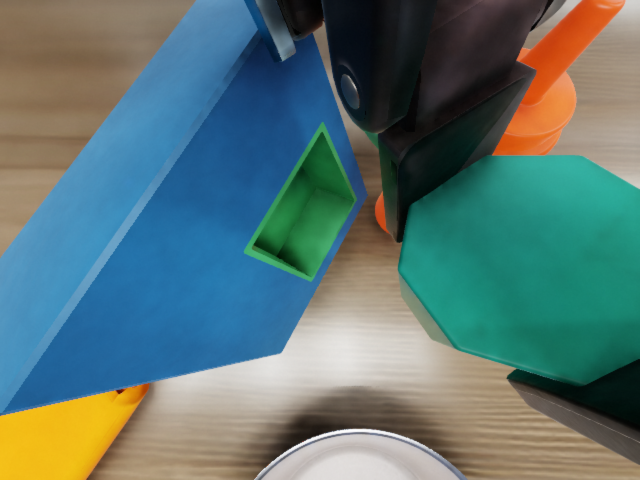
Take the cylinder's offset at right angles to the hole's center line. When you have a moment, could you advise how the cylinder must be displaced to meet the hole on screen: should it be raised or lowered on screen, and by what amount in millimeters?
Raised, 1 mm
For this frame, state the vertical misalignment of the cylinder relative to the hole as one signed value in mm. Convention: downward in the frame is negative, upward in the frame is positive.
-1 mm
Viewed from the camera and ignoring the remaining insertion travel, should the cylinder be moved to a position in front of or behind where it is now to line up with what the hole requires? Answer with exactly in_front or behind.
behind
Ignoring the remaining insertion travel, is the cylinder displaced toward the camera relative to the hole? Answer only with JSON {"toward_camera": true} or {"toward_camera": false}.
{"toward_camera": true}
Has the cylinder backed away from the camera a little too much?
No
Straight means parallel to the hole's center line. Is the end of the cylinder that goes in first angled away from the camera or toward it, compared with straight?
toward
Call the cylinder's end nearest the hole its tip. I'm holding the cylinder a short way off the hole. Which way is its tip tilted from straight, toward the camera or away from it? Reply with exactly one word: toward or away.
toward
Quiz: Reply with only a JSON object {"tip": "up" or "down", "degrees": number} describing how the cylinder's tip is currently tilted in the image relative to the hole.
{"tip": "down", "degrees": 14}
